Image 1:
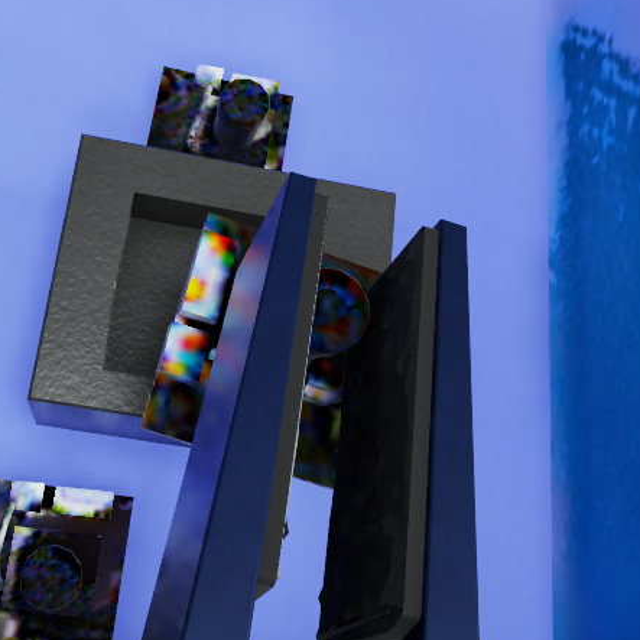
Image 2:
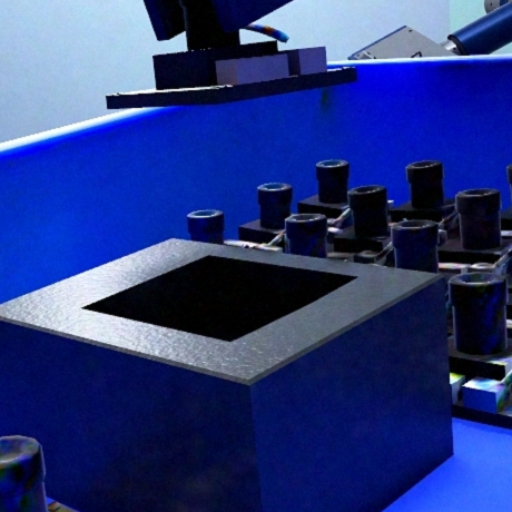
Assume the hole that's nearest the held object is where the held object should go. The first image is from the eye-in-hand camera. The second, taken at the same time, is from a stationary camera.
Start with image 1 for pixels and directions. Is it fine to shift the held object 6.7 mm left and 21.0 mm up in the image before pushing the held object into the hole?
Not yet. Tilt the held object's top 2° left and 4° up in the image, pivoting on its leading end. Twist it 8° counterclockwise, as seen from its top. Then make that move, and slide it straight in.

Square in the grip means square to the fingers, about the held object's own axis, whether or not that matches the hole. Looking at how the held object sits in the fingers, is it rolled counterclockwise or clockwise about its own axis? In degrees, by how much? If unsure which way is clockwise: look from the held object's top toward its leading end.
3° clockwise
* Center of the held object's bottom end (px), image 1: [279, 354]
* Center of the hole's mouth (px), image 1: [209, 293]
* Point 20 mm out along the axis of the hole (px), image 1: [224, 265]
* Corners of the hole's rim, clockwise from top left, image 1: [131, 191], [310, 224], [291, 400], [99, 369]
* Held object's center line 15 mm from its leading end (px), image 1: [304, 340]
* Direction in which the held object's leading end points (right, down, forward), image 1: [-0.19, 0.23, 0.95]
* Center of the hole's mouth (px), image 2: [219, 292]
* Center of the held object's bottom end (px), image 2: [228, 95]
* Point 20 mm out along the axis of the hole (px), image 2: [209, 197]
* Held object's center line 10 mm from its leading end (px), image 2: [224, 48]
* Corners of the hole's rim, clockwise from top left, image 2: [79, 308], [208, 255], [362, 277], [233, 342]
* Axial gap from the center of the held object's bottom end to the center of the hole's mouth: 36.9 mm
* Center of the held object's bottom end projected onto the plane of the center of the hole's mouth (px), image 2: [245, 260]
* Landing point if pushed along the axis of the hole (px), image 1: [240, 390]
